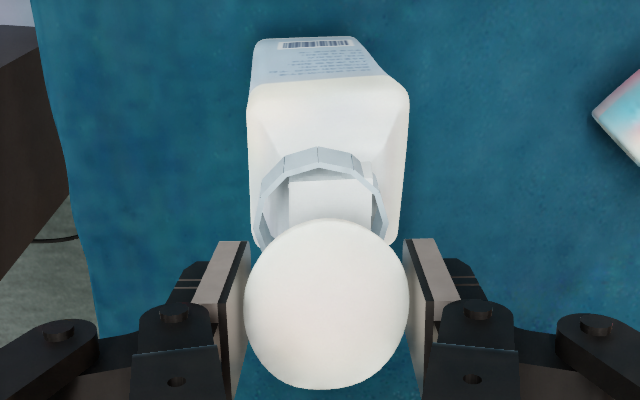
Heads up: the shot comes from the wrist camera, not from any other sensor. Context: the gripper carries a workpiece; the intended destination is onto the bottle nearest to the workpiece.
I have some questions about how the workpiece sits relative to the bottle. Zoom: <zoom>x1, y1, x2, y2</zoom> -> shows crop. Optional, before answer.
<zoom>150, 20, 530, 400</zoom>
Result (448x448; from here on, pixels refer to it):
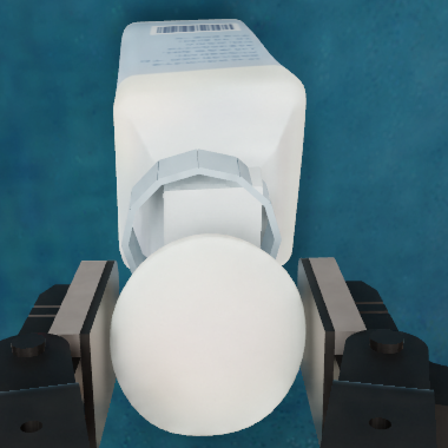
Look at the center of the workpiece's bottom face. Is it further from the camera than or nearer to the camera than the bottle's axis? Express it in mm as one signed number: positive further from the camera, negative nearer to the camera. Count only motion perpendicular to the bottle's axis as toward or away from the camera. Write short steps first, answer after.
Leading end at [207, 327], bottle at [202, 241]
Gap along the axis ≈ 10.8 mm
Pushed straight on, it lands at [205, 300]
Its miss has a component of 59.0 px further from the camera
Scale that way ≈ 4.35 px/mm
Offset = 59.0 / 4.35 = 13.6 mm
Final answer: 13.6
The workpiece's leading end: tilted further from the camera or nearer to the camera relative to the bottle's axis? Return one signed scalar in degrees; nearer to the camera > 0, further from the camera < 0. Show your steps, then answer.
Leading end at [207, 327]
10 mm back along its center line: [207, 337]
If it were straight, that would be at [208, 356]
The difference has a component of 17.0 px nearer to the camera
At about 4.63 px/mm, that's 17.0 / 4.63 = 3.7 mm
Its rear end leans asin(3.7 / 10) = 22° that way, so its leading end points further from the camera
Final answer: -22
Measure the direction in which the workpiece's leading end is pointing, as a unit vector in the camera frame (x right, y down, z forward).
[0.00, -0.03, 1.00]
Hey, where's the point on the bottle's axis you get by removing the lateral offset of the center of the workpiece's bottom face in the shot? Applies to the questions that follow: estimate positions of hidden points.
[203, 266]
